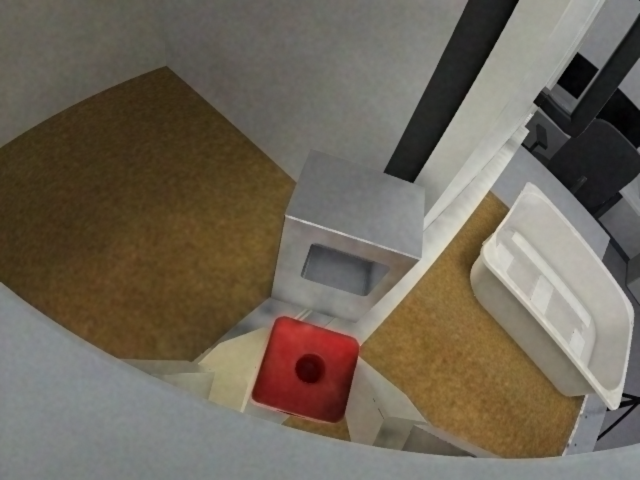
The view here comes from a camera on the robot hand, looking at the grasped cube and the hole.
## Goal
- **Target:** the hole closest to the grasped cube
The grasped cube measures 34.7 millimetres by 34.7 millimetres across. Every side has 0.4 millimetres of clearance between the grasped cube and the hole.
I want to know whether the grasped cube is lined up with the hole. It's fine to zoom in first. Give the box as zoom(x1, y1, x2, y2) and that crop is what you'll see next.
zoom(210, 140, 520, 450)
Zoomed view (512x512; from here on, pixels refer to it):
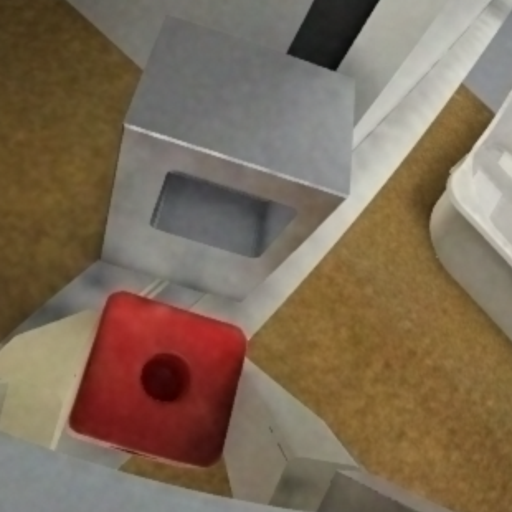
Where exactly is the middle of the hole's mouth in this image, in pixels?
(218, 219)
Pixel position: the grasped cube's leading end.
(168, 324)
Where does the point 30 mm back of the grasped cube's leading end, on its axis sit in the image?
(138, 434)
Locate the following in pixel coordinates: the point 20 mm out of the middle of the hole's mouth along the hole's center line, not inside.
(202, 284)
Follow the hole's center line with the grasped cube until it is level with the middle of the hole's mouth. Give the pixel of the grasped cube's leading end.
(195, 220)
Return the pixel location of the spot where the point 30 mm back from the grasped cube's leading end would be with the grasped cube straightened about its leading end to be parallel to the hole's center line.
(138, 435)
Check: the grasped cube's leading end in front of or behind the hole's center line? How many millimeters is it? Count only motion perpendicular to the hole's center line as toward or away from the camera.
behind, 4 mm
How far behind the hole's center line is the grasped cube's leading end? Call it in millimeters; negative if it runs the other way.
4
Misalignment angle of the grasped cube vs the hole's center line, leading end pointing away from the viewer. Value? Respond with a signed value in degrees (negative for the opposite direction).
1
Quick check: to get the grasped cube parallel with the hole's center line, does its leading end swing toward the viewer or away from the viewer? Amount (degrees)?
toward, 1 degree
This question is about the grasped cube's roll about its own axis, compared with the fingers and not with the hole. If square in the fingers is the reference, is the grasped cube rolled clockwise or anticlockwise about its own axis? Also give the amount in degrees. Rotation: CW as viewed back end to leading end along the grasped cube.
clockwise, 3 degrees
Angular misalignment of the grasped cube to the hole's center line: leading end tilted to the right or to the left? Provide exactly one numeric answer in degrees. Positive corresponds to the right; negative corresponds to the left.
0
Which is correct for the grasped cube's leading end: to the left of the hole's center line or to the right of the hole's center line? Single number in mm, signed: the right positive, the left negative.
-6
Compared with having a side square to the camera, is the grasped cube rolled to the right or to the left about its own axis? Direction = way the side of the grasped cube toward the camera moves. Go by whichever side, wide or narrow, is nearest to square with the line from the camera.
right
